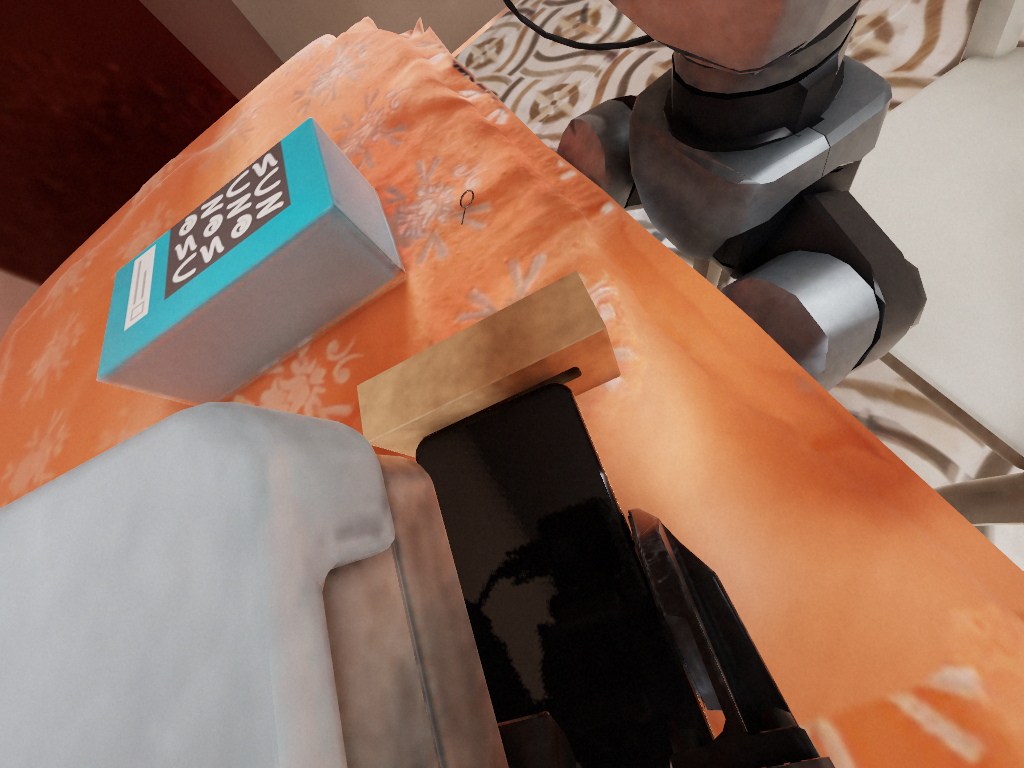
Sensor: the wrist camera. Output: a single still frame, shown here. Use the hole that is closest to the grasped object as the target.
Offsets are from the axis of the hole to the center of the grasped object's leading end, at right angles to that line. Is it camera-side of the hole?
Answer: Yes.
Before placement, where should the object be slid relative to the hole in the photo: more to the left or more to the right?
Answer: It should be slid more to the right.
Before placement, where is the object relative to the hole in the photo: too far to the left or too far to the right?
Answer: It's too far to the left.
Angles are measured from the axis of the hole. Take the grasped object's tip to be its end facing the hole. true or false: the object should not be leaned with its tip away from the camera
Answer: false
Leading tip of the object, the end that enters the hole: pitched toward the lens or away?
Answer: Toward the lens
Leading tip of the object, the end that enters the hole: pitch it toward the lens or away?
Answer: Away
